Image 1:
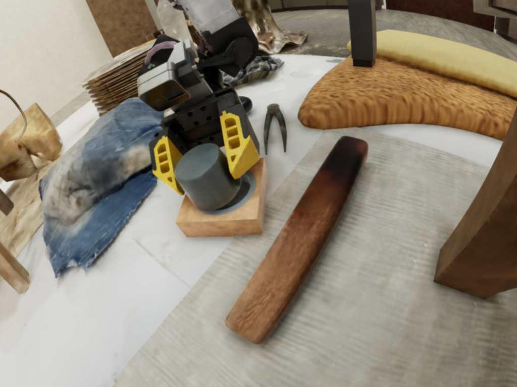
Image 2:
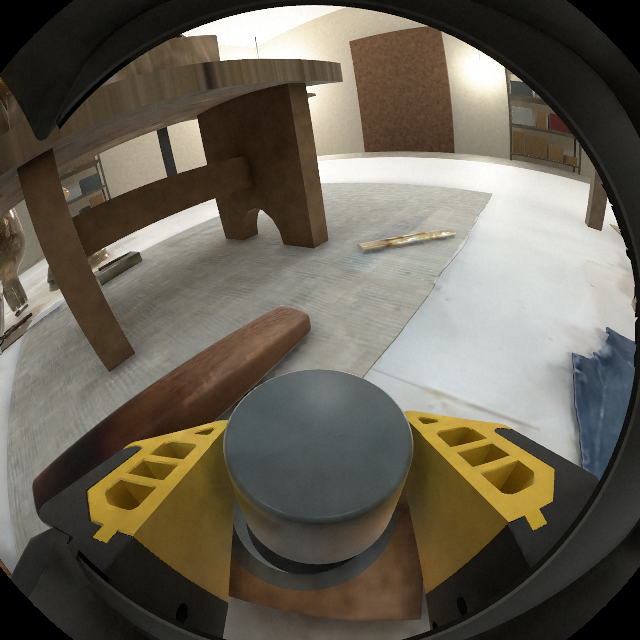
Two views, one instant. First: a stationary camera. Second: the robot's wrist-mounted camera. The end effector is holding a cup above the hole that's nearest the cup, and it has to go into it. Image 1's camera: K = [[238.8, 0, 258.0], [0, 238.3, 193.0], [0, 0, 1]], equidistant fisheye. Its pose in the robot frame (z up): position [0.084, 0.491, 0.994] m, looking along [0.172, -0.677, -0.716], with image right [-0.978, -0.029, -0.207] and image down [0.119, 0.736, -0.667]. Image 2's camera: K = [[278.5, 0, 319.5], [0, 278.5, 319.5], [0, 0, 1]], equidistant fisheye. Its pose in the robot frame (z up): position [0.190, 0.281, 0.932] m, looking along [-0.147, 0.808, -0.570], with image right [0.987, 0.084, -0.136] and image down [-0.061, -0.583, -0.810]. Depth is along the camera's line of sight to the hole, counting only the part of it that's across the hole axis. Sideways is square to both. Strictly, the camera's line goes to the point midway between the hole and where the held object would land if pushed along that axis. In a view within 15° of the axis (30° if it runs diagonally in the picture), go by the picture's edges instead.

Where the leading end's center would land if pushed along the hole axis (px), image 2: (319, 494)
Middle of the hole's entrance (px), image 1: (223, 188)
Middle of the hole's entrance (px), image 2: (303, 502)
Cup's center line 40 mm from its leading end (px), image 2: (318, 437)
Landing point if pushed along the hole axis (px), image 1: (217, 191)
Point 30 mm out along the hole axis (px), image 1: (214, 167)
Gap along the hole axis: 4.7 mm
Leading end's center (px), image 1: (216, 188)
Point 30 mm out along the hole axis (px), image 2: (285, 474)
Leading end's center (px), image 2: (317, 491)
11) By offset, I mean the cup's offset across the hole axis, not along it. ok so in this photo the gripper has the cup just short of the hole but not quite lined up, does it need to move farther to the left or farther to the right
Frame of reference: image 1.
farther to the right
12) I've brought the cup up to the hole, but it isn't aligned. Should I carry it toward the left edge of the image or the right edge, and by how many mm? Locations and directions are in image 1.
The right edge, 7.0 mm
